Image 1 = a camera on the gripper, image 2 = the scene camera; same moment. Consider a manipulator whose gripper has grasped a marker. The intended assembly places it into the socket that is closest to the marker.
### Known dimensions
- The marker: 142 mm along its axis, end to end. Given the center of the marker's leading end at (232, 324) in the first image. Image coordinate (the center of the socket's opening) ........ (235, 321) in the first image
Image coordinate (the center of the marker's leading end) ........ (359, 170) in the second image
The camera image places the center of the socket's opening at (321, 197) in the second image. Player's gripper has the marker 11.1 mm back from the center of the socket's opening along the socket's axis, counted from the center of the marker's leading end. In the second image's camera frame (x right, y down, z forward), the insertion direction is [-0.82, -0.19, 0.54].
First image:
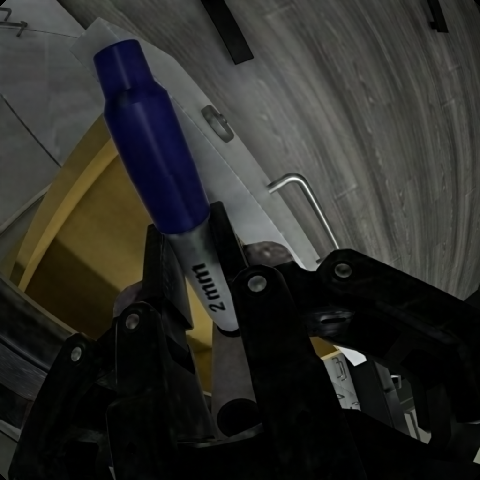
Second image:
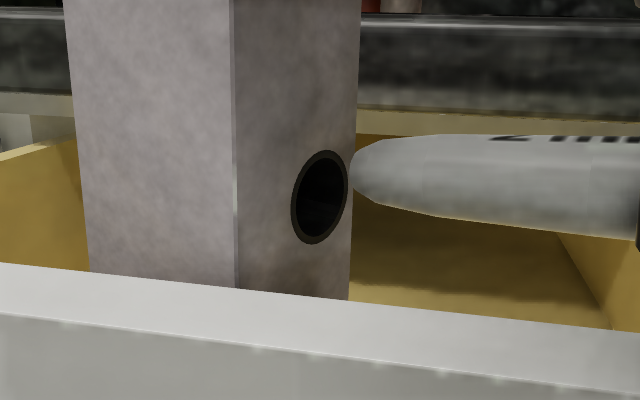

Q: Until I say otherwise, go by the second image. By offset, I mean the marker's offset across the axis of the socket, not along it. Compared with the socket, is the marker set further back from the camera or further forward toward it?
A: Further forward
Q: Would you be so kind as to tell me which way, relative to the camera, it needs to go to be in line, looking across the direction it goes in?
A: Away from the camera
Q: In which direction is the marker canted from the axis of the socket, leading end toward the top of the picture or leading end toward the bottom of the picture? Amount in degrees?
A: Down, 6 degrees
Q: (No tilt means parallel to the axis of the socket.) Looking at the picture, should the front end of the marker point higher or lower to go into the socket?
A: higher
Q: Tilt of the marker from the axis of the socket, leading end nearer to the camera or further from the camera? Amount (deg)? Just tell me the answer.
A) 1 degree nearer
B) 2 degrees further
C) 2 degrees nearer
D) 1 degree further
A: B
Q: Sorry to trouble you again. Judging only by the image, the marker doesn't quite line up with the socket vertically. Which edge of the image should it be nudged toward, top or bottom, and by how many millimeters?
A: Bottom, 8.5 mm
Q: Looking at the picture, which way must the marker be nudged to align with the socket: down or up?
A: Down
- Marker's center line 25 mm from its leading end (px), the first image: (221, 303)
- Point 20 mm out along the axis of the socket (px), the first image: (228, 304)
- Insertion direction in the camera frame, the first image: [0.20, 0.78, 0.59]
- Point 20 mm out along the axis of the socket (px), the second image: (390, 213)
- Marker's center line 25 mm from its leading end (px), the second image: (460, 176)
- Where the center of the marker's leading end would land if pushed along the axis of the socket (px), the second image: (321, 163)
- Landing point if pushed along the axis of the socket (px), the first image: (235, 332)
